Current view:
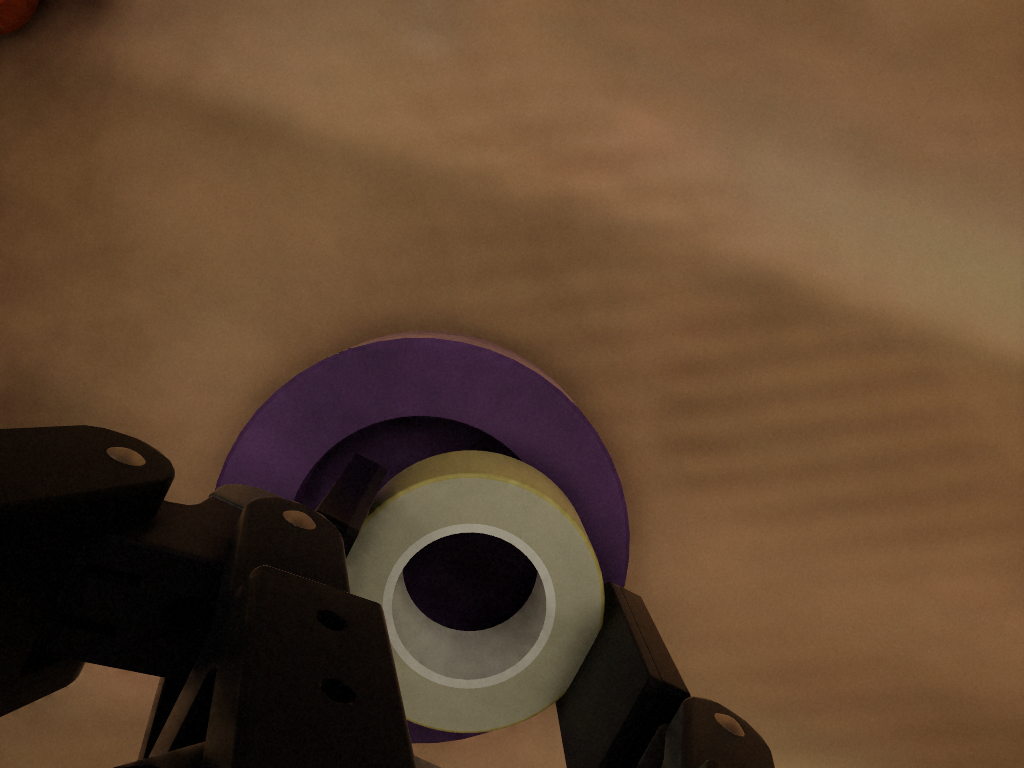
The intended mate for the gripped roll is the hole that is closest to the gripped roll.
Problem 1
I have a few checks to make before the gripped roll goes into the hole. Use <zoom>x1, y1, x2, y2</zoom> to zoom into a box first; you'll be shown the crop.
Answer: <zoom>60, 208, 620, 768</zoom>
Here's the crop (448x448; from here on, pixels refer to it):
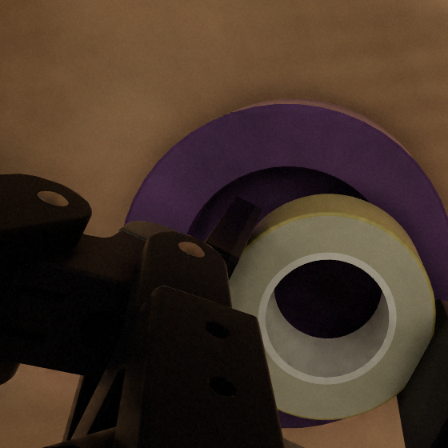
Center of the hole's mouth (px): [288, 272]
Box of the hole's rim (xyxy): [180, 166, 395, 373]
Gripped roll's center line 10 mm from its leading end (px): [327, 303]
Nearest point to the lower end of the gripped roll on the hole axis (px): [288, 274]
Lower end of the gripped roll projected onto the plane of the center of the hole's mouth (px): [328, 284]
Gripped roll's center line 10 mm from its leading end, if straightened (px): [327, 303]

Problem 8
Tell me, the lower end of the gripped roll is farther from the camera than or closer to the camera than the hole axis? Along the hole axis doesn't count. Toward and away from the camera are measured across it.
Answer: Farther

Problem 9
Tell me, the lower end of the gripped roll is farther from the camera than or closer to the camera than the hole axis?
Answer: Farther

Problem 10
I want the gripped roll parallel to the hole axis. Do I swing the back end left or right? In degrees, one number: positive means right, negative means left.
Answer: -1
